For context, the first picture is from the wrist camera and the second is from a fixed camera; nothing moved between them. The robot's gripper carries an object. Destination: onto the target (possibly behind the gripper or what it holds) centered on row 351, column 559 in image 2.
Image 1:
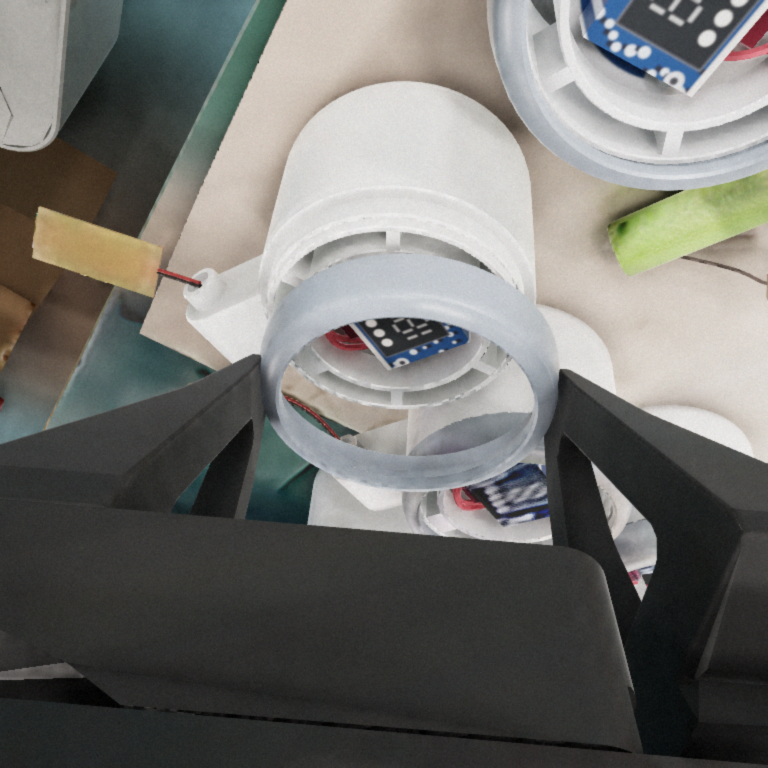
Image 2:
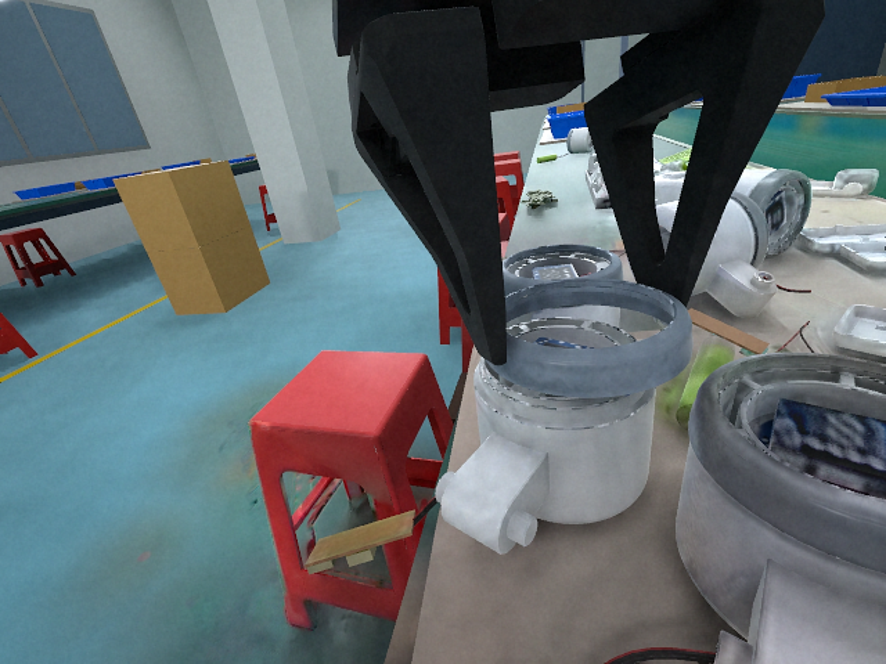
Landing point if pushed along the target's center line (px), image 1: [410, 351]
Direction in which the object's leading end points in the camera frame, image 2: [0.15, 0.89, 0.43]
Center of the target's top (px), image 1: [393, 329]
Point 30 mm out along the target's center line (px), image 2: [557, 263]
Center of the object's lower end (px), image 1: [408, 370]
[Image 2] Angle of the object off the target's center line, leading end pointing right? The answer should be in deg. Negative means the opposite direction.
1
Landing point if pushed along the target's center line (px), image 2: [580, 356]
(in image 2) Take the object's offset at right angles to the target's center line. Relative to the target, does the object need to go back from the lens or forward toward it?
Back from the lens, 3 mm.
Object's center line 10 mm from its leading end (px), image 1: [405, 407]
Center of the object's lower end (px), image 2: [580, 341]
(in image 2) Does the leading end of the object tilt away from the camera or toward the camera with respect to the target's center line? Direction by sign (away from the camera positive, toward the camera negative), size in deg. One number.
-1
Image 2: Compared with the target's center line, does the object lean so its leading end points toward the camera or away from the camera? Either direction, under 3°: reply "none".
none
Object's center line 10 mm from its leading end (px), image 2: [579, 312]
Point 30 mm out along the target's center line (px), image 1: [382, 449]
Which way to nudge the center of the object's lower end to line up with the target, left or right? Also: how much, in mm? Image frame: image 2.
Left, 6 mm
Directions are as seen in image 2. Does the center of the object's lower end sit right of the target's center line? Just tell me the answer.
Yes
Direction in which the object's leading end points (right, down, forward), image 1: [0.07, -0.73, 0.67]
